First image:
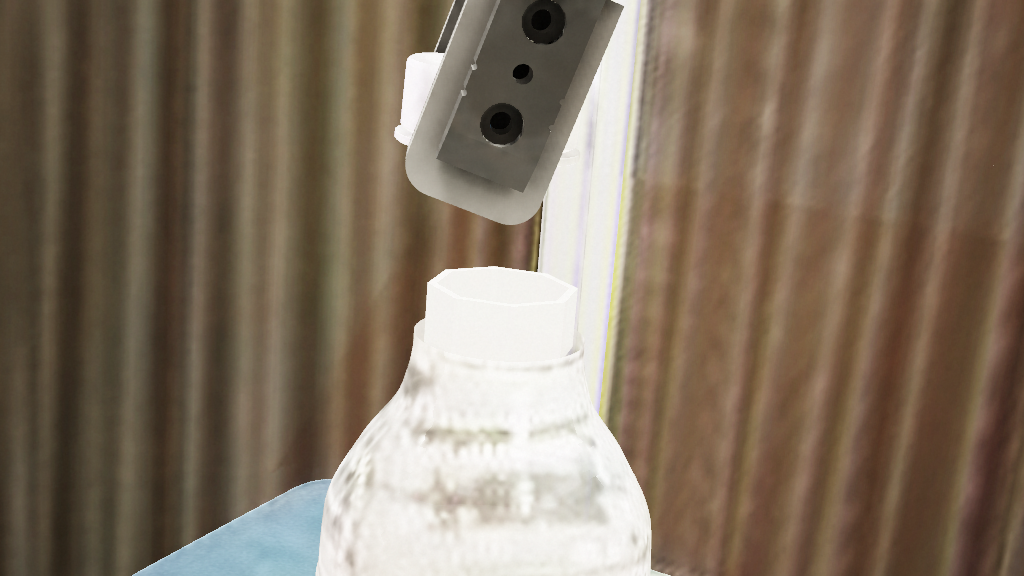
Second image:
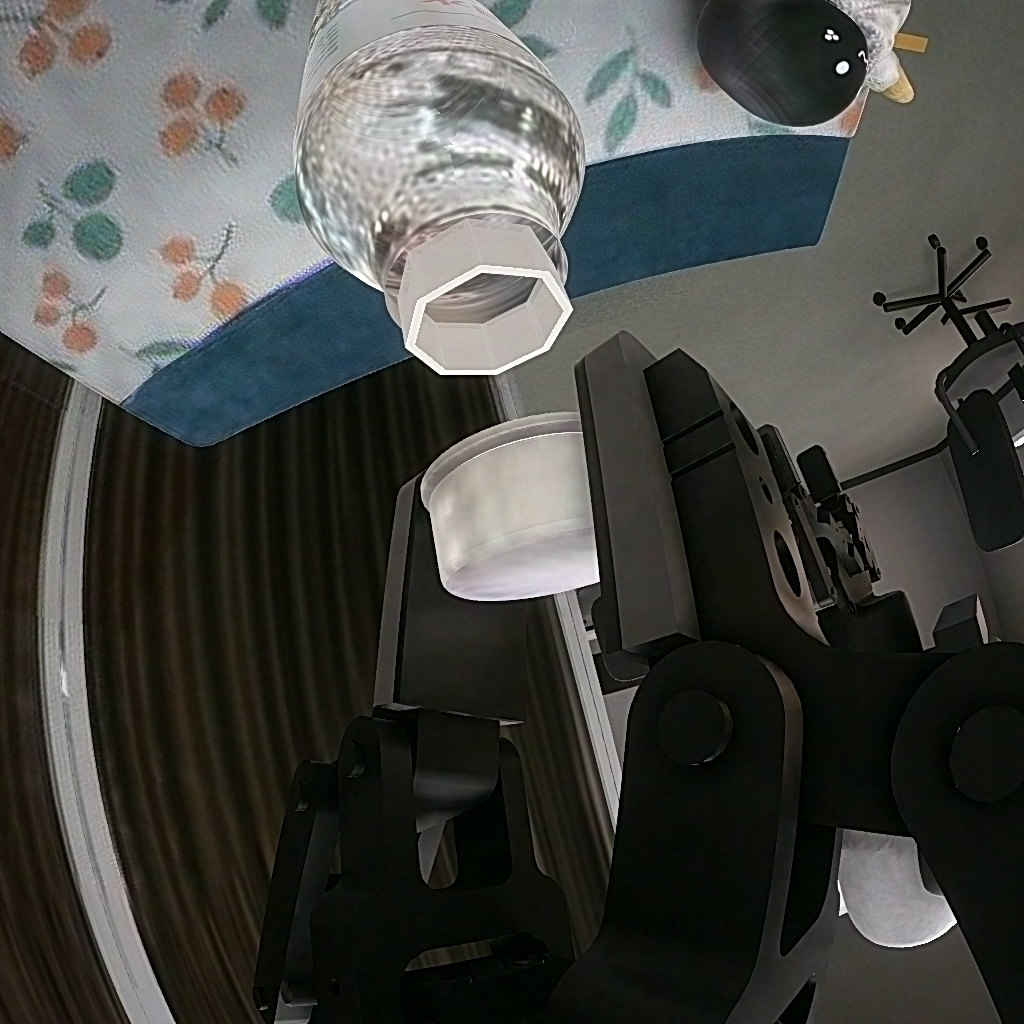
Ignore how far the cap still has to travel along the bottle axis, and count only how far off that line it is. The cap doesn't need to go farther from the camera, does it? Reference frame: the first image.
No, it doesn't.
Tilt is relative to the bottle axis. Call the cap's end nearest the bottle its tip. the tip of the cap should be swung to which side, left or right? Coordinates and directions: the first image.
right
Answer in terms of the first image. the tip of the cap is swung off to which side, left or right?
left
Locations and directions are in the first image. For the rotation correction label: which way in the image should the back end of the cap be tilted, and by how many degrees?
Left, 3°
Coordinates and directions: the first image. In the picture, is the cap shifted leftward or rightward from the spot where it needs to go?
It's shifted leftward.
